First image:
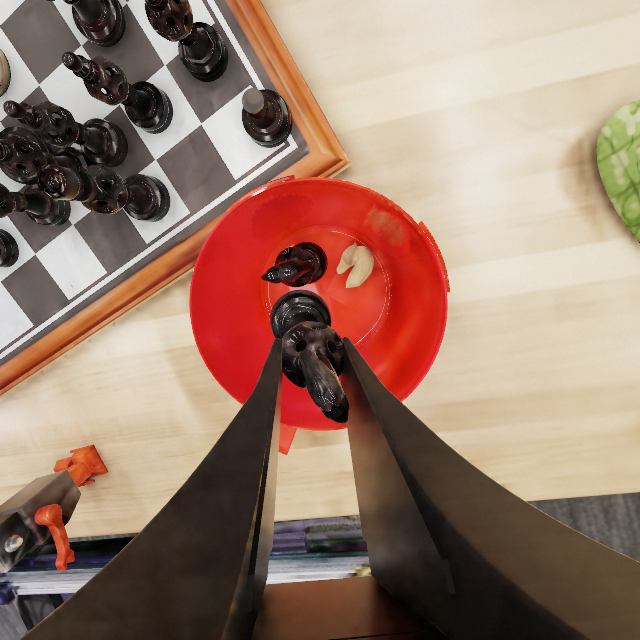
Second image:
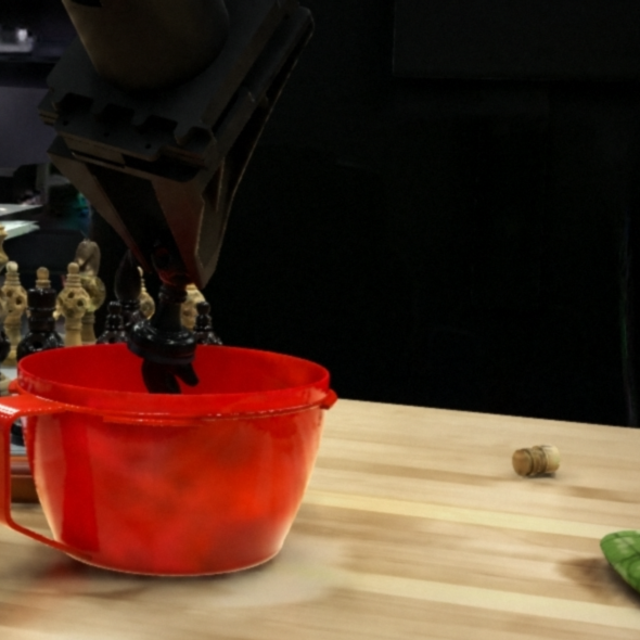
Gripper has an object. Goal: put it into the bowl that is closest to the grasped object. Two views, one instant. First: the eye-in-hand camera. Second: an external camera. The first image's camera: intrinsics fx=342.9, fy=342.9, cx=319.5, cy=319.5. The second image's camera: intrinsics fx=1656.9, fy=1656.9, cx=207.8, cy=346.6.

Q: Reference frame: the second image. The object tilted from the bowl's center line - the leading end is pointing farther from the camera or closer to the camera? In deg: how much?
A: Farther, 11 degrees

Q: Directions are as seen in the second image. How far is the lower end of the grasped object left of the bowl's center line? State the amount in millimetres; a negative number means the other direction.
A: +6

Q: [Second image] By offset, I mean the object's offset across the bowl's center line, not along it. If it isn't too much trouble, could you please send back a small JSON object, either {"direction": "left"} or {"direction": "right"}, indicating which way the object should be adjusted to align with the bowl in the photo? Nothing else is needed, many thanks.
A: {"direction": "right"}

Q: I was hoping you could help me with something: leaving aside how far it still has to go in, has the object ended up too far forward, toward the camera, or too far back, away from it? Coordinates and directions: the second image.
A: back

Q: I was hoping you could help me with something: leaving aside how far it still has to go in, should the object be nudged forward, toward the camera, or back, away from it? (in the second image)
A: forward

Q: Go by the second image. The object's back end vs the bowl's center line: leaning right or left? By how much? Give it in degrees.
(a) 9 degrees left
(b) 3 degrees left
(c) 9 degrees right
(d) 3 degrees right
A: c

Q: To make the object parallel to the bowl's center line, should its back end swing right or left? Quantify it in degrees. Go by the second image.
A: Left, 9 degrees
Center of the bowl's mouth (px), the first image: (314, 314)
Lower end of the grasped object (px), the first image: (300, 319)
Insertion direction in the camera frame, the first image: [0.09, -0.23, 0.97]
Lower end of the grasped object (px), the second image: (160, 352)
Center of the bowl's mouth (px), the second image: (174, 367)
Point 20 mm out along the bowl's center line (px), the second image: (175, 322)
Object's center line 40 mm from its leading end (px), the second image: (178, 267)
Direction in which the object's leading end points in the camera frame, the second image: [-0.20, 0.92, 0.33]
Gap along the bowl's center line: 6 mm
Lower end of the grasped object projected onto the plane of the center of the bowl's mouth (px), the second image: (160, 365)
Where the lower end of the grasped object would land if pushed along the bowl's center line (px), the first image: (302, 316)

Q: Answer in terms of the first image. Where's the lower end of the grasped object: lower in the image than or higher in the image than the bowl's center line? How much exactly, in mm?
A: Lower, 1 mm
